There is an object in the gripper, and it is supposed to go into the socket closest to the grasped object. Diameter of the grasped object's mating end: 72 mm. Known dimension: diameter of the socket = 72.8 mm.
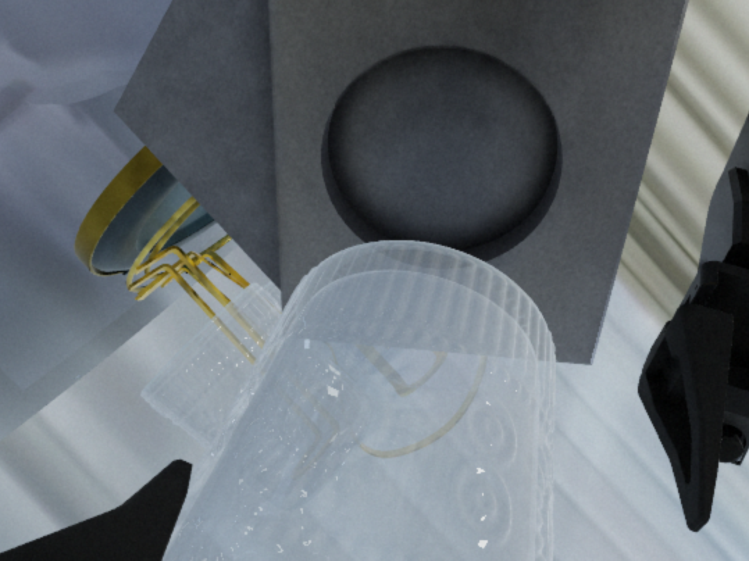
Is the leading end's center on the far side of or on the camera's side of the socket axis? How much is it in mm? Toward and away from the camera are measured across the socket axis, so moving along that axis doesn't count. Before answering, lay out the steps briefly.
Leading end at [423, 328], socket at [440, 167]
Gap along the axis ≈ 38.5 mm
Pushed straight in, it lands at [430, 255]
Its miss has a component of 88.5 px away from the camera
Scale that way ≈ 2.81 px/mm
Offset = 88.5 / 2.81 = 31.5 mm
Final answer: 31.5 mm to the far side
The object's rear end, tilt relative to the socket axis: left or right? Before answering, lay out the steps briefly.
Leading end at [423, 328]
50 mm back along its center line: [375, 504]
If it were straight, that would be at [410, 480]
The difference has a component of 34.0 px left
At about 4.77 px/mm, that's 34.0 / 4.77 = 7.1 mm
Its rear end leans asin(7.1 / 50) = 8° that way, so its leading end points right
Final answer: Left
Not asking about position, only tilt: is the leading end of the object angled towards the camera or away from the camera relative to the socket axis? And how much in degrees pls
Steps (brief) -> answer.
Leading end at [423, 328]
50 mm back along its center line: [375, 504]
If it were straight, that would be at [410, 480]
The difference has a component of 34.0 px away from the camera
At about 3.2 px/mm, that's 34.0 / 3.2 = 10.6 mm
Its rear end leans asin(10.6 / 50) = 12° that way, so its leading end points towards the camera
Final answer: 12° towards
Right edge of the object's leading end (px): [545, 352]
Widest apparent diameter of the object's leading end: 245 px
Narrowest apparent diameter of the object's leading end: 157 px
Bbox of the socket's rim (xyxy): [321, 45, 561, 268]
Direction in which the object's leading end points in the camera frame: [0.19, -0.64, 0.74]
